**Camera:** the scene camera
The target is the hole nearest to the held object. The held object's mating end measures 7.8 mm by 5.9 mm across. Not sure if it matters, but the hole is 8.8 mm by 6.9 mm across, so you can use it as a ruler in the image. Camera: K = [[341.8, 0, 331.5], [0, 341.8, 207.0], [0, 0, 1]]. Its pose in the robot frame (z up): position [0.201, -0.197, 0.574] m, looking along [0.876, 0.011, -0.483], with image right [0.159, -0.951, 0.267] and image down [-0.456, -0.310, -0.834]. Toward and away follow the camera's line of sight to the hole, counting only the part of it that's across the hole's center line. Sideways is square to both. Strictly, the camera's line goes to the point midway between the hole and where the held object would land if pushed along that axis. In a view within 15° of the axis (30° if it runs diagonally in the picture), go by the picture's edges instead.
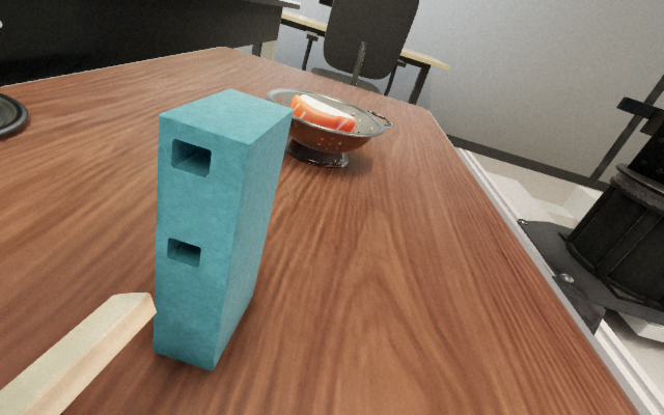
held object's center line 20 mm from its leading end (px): (51, 383)
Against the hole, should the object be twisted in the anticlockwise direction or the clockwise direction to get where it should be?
clockwise
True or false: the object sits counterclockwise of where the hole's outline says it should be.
True.
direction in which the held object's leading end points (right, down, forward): [0.17, -0.39, 0.90]
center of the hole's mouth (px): (183, 252)
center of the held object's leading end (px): (138, 301)
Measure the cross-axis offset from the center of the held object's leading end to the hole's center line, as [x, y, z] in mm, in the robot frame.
[0.0, 0.1, 0.0]
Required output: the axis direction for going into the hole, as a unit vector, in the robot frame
[1.00, 0.00, 0.00]
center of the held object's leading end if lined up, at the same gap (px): (138, 301)
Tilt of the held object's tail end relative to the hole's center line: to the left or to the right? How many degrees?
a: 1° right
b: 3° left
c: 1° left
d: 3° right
b
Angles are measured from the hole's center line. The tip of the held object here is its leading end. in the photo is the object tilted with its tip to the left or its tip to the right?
right
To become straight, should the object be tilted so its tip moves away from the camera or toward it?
It should be tilted so its tip moves toward the camera.
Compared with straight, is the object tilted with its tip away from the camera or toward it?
It's tilted with its tip away from the camera.
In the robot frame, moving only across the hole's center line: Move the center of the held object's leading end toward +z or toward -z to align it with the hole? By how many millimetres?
0 mm
